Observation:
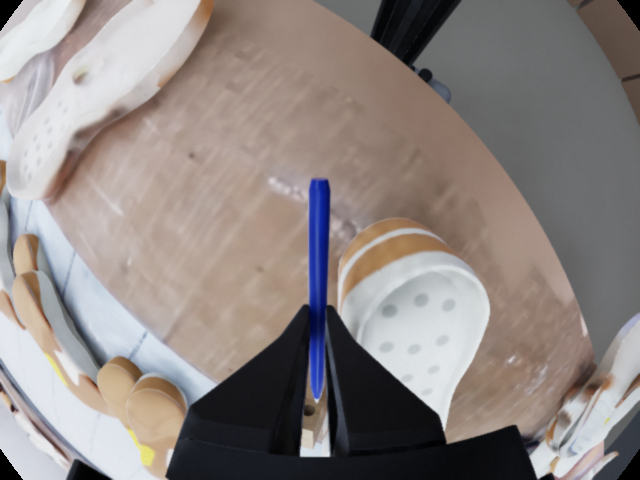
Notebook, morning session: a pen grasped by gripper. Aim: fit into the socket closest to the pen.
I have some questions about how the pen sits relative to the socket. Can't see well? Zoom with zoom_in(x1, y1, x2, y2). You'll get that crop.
zoom_in(260, 370, 360, 470)
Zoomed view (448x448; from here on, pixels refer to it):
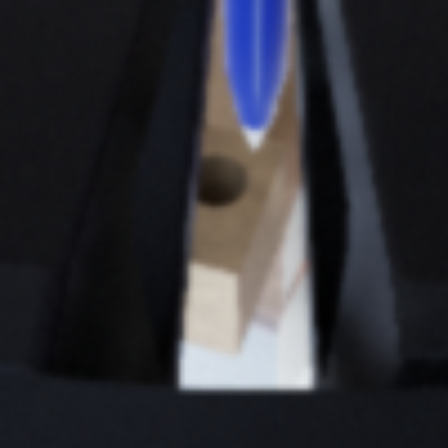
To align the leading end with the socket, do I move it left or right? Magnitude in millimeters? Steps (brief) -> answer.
Leading end at (255, 145), socket at (216, 180)
Gap along the axis ≈ 23.1 mm
Pushed straight in, it lands at (253, 217)
Its miss has a component of 37.2 px right
Scale that way ≈ 6.5 px/mm
Offset = 37.2 / 6.5 = 5.7 mm
Final answer: left, 5.7 mm
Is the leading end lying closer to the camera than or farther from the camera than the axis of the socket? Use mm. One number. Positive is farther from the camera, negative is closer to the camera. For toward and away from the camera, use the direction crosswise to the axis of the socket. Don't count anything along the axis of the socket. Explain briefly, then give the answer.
Leading end at (255, 145), socket at (216, 180)
Gap along the axis ≈ 23.1 mm
Pushed straight in, it lands at (253, 217)
Its miss has a component of 37.0 px closer to the camera
Scale that way ≈ 5.33 px/mm
Offset = 37.0 / 5.33 = 6.9 mm
Final answer: -6.9
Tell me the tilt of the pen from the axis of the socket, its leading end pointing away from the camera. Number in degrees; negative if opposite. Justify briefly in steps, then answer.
If it were straight, the pen would be seen about 31° from end-on
It's seen about 32° from end-on
Its rear end leans 32 - 31 = 1° farther from the camera, so its leading end points closer to the camera
Final answer: -1
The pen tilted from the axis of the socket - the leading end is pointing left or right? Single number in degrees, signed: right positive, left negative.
0
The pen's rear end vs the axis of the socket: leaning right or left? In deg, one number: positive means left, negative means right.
0
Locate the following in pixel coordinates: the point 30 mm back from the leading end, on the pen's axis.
(256, 20)
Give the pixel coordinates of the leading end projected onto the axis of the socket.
(214, 105)
